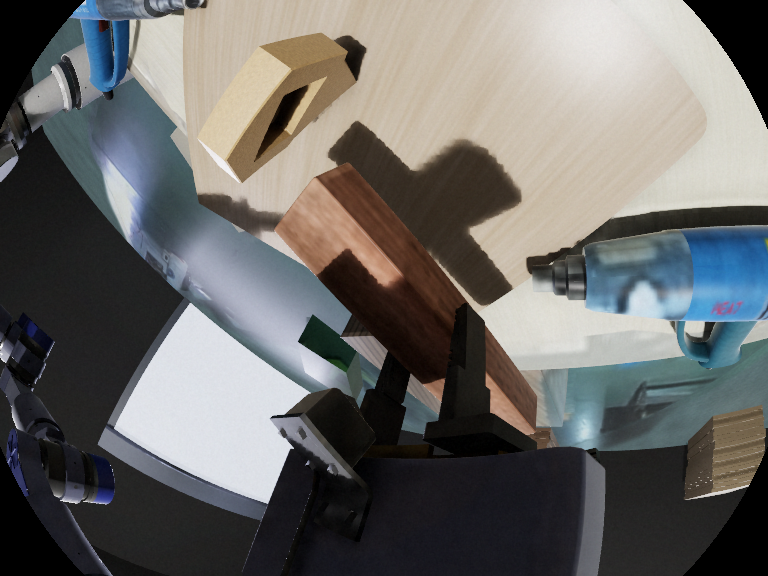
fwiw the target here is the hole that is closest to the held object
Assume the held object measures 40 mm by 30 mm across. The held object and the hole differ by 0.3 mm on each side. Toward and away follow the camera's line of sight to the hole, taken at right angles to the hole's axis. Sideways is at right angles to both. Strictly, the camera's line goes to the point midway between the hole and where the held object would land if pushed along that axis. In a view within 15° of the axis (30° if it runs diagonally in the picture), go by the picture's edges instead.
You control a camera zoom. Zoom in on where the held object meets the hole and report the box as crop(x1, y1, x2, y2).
crop(160, 60, 570, 470)
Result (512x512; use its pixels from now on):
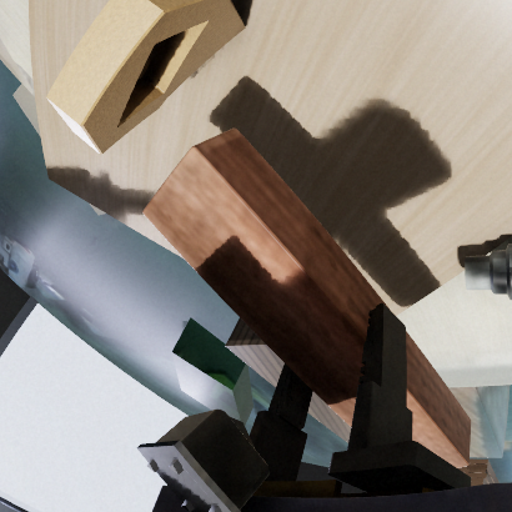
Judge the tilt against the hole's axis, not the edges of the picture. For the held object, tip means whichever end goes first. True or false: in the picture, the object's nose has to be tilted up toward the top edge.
False
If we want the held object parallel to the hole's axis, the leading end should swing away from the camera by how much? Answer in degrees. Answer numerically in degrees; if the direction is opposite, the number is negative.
-8
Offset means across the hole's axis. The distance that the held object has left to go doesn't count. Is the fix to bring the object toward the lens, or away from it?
Toward the lens, 12 mm.
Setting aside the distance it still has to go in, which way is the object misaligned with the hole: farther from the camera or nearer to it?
Farther
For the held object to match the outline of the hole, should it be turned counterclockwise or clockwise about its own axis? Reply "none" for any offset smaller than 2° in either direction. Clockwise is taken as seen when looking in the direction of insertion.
counterclockwise
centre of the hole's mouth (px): (160, 73)
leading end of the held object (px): (186, 168)
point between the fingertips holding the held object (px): (344, 337)
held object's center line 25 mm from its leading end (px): (229, 215)
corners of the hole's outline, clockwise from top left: (154, 44), (209, 20), (164, 93), (116, 128)
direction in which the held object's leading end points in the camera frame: [-0.66, -0.72, -0.22]
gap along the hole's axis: 30 mm
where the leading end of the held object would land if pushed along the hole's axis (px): (130, 121)
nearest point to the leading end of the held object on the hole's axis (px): (222, 124)
